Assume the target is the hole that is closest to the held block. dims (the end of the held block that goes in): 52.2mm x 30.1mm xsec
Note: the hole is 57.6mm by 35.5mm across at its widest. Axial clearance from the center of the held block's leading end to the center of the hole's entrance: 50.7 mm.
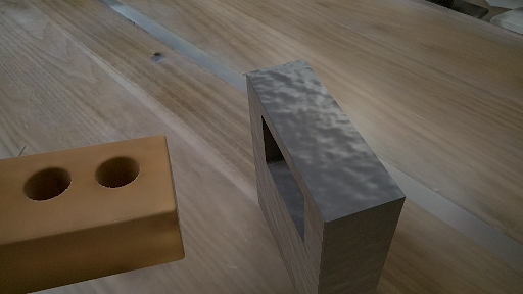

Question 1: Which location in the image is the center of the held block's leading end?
[175, 193]

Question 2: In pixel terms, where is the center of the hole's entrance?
[282, 177]

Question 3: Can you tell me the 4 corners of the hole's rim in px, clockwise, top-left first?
[261, 113], [306, 200], [304, 245], [264, 161]

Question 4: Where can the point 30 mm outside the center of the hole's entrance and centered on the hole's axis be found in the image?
[222, 195]

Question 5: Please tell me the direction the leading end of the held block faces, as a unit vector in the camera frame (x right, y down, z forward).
[0.97, -0.16, 0.20]

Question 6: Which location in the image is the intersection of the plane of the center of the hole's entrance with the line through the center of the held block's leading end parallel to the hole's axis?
[280, 162]

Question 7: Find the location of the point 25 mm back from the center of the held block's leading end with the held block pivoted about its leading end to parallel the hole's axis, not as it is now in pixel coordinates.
[119, 209]

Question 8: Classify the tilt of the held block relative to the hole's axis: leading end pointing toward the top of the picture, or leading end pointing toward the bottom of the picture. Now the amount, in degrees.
6° down

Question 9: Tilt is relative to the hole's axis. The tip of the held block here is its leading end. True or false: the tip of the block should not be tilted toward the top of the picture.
False

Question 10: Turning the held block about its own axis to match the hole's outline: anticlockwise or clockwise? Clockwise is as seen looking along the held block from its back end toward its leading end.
Clockwise

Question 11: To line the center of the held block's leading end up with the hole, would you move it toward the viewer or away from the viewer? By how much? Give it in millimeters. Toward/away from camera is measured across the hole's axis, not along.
Unclear from this view: probably between 4.0 mm away and 14.0 mm away. A closer look or another angle would help.

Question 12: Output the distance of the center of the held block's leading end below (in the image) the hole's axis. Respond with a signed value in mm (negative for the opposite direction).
-7.2

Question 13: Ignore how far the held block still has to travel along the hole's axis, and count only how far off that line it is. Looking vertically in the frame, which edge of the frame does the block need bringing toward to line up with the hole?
The bottom edge
